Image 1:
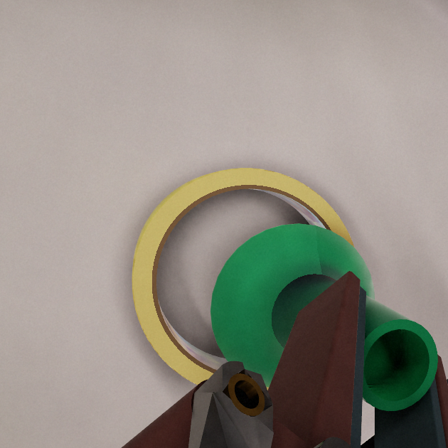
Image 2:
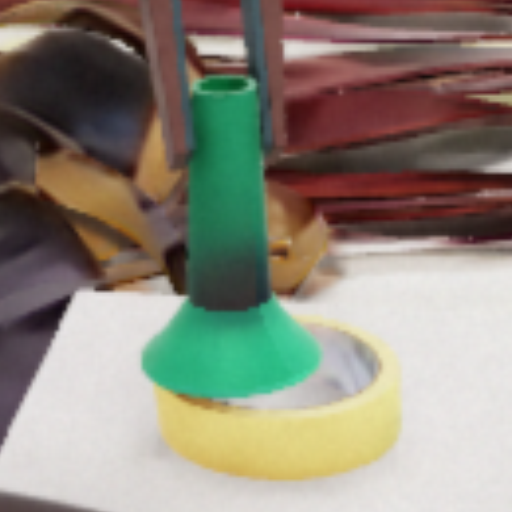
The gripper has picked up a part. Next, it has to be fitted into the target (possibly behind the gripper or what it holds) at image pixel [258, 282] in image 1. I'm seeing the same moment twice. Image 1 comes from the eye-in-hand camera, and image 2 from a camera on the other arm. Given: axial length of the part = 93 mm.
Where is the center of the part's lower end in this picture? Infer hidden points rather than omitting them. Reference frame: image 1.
[296, 306]

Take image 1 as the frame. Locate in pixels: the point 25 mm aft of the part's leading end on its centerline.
[313, 317]

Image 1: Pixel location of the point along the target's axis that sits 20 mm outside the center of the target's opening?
[268, 286]

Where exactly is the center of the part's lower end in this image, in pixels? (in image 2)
[231, 360]

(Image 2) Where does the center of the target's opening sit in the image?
[275, 364]

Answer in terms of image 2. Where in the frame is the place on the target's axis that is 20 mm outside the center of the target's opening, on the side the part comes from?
[276, 311]

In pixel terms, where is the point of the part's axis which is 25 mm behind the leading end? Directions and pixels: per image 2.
[228, 291]

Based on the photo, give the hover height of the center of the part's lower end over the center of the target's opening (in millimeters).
4.4

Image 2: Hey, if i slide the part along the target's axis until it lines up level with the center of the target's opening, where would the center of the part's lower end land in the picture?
[231, 371]

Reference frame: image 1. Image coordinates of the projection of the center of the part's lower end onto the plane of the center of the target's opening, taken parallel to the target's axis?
[293, 304]

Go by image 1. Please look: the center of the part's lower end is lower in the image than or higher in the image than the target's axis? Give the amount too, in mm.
10.2 mm lower

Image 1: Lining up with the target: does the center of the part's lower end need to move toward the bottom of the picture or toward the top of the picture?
up

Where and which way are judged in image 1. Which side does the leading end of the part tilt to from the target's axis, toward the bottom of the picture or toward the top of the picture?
up

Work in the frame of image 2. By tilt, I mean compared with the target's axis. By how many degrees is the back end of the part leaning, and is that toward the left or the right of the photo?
2°, toward the left.

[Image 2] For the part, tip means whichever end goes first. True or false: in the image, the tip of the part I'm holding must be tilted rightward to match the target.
False

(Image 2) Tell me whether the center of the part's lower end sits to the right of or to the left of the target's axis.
left

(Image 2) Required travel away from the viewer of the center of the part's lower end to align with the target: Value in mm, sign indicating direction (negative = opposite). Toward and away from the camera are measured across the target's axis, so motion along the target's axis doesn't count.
+6.3
